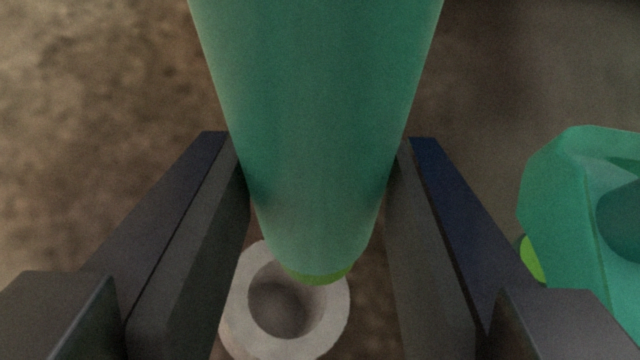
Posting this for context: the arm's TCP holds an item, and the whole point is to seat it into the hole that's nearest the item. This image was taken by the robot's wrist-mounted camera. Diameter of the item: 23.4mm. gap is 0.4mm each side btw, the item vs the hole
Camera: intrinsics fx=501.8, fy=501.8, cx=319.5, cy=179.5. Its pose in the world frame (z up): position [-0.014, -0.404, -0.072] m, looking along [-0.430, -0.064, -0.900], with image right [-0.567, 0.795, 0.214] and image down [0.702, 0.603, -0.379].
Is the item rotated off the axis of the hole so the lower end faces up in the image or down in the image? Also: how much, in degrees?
1 deg down
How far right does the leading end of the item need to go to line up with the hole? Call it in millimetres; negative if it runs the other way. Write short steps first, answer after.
Lower end at (317, 246), hole at (287, 297)
Gap along the axis ≈ 34.7 mm
Pushed straight in, it lands at (293, 275)
Its miss has a component of 5.1 px right
Scale that way ≈ 3.26 px/mm
Offset = 5.1 / 3.26 = 1.6 mm
So: -1.6
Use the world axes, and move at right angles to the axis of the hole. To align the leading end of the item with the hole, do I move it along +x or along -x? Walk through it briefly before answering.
Move right ≈ -1.6 mm, along [-0.58, 0.81, 0.00]
Move down in the image ≈ 6.6 mm, along [0.81, 0.58, 0.00]
x: -1.6 × -0.58 + 6.6 × 0.81 = 6.3 mm
So: +x
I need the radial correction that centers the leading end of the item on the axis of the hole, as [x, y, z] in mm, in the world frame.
[6.3, 2.6, 0.0]
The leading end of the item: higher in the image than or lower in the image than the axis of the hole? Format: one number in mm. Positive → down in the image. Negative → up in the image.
-6.6
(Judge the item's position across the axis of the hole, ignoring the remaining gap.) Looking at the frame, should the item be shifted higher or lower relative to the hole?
Lower
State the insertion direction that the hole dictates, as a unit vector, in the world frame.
[0.00, 0.00, -1.00]
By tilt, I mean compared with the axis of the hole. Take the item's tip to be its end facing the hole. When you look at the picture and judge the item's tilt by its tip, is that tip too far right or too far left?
The tip is too far right.
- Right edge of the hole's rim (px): (327, 298)
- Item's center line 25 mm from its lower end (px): (316, 209)
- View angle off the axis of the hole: 13 deg
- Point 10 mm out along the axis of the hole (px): (293, 291)
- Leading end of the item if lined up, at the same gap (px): (310, 272)
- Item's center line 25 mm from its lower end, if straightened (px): (343, 213)
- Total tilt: 12 deg
